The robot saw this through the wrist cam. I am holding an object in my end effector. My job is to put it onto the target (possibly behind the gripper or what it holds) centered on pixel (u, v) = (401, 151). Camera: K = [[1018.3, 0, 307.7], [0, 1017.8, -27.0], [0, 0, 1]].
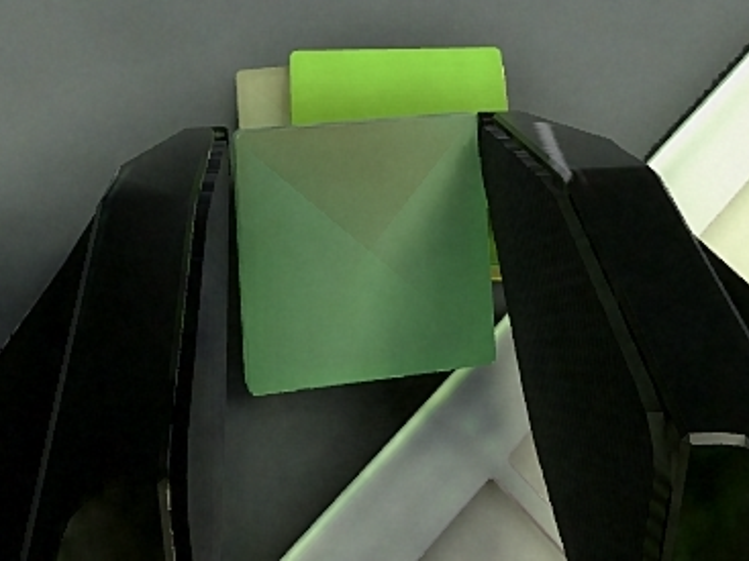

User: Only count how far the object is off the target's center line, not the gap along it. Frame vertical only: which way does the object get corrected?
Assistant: Toward the top
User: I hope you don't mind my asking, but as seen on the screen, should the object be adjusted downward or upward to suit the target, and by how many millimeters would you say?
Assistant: Upward, 12 mm
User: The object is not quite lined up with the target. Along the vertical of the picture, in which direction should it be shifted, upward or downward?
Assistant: Upward
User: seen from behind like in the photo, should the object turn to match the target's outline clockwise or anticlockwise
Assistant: clockwise
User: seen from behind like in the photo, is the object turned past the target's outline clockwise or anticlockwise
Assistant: anticlockwise
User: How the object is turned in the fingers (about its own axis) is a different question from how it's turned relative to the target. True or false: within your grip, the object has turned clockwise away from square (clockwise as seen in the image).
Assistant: False
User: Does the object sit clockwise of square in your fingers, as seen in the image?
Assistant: No
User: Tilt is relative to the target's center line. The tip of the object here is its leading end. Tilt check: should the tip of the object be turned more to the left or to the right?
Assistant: right
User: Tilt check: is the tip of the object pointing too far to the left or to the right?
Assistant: left
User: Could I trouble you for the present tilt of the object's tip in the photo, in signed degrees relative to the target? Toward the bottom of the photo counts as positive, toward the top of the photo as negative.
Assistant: -21°
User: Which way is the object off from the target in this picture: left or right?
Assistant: left
